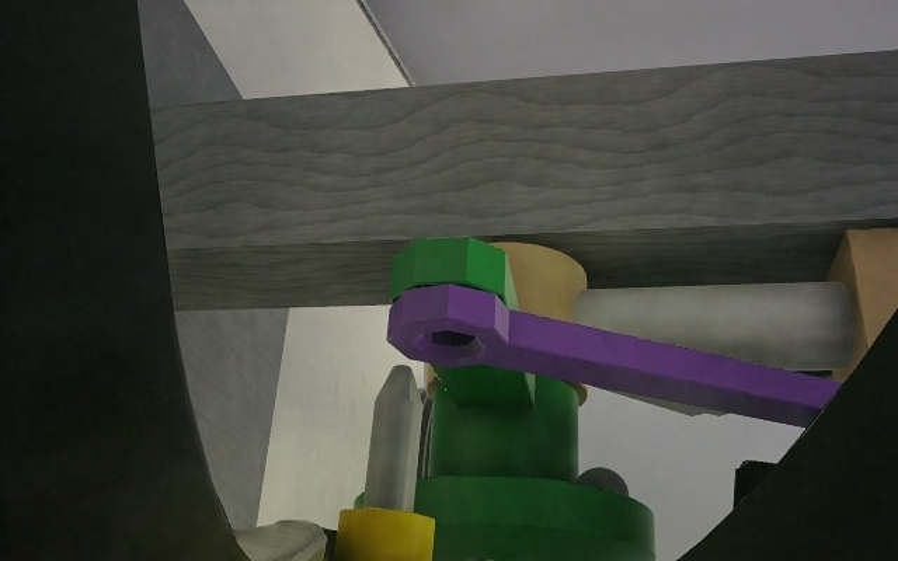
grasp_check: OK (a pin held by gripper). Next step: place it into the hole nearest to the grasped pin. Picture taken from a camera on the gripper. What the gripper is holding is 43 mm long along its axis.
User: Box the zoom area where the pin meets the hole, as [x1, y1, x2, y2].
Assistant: [280, 261, 580, 561]
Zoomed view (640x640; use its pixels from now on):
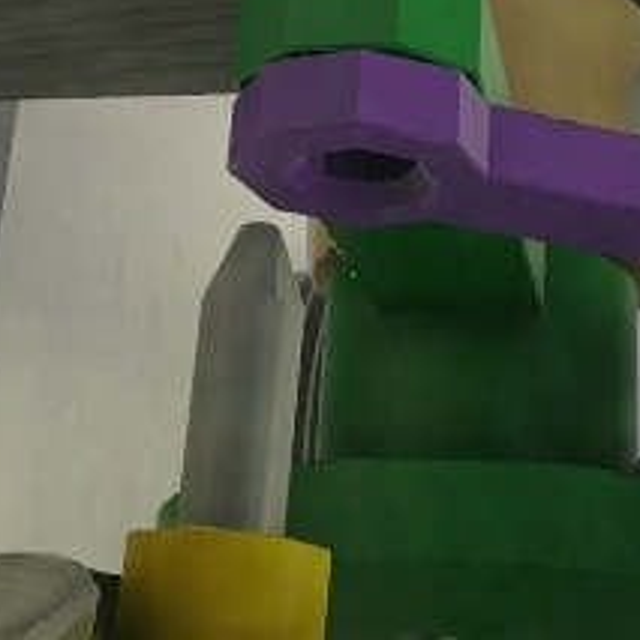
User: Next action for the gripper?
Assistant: Shift the pin 6.8 mm to the right and 2.4 mm away from the viewer. Then push it straight in.
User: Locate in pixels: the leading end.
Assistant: (260, 225)
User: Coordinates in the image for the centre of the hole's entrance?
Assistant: (360, 178)
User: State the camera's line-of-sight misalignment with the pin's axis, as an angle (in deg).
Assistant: 71.2
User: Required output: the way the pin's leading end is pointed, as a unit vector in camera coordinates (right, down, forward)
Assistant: [0.08, -0.91, 0.42]
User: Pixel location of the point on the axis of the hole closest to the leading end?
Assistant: (356, 244)
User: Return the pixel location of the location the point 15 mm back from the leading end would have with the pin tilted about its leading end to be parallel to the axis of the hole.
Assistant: (241, 437)
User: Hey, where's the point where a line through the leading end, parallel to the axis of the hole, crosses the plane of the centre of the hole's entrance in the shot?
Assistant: (266, 159)
